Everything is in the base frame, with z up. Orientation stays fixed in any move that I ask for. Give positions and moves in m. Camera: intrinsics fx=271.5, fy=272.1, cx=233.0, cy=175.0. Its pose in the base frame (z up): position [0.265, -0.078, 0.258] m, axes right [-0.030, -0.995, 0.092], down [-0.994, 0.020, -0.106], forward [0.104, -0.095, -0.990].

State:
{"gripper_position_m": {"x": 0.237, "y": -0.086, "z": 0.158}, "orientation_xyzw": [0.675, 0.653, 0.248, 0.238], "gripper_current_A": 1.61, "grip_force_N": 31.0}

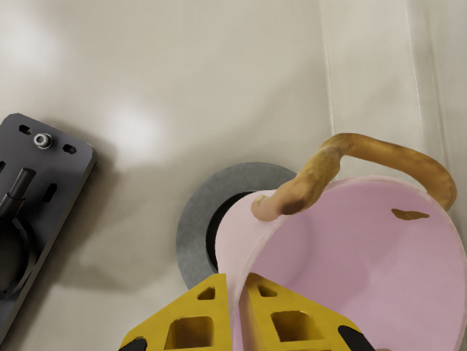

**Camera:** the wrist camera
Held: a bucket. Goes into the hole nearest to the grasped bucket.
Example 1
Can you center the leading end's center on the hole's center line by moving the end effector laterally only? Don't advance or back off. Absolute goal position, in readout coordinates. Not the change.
{"x": 0.234, "y": -0.084, "z": 0.158}

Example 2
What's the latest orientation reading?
[0.675, 0.653, 0.248, 0.238]

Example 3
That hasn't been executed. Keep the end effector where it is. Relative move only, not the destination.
{"x": 0.000, "y": 0.000, "z": 0.000}
